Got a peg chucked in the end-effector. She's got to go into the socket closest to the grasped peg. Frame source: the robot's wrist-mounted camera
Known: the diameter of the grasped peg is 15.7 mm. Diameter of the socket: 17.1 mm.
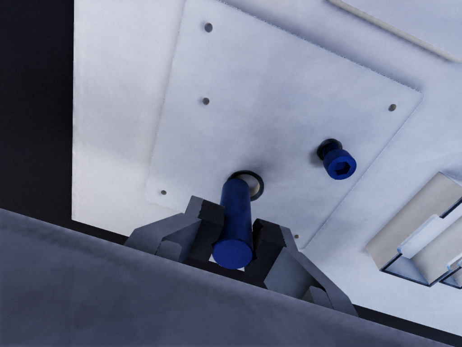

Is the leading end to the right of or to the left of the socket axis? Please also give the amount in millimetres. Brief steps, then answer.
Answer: Leading end at [235, 190], socket at [244, 186]
Gap along the axis ≈ 3.5 mm
Pushed straight in, it lands at [236, 186]
Its miss has a component of 8.7 px left
Scale that way ≈ 1.72 px/mm
Offset = 8.7 / 1.72 = 5.1 mm
Answer: 5.1 mm left
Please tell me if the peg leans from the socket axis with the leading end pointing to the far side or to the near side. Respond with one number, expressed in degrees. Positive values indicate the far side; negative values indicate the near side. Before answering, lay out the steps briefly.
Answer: If it were straight, the peg would be seen about 34° from end-on
It's seen about 30° from end-on
Its back end leans 34 - 30 = 4° to the near side, so its leading end points to the far side
Answer: 4
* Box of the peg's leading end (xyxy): [222, 177, 249, 201]
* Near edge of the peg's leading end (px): [236, 177]
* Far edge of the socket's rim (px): [244, 198]
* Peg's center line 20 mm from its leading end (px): [234, 210]
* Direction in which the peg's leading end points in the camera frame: [0.04, -0.43, 0.90]
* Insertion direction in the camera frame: [0.06, -0.50, 0.86]
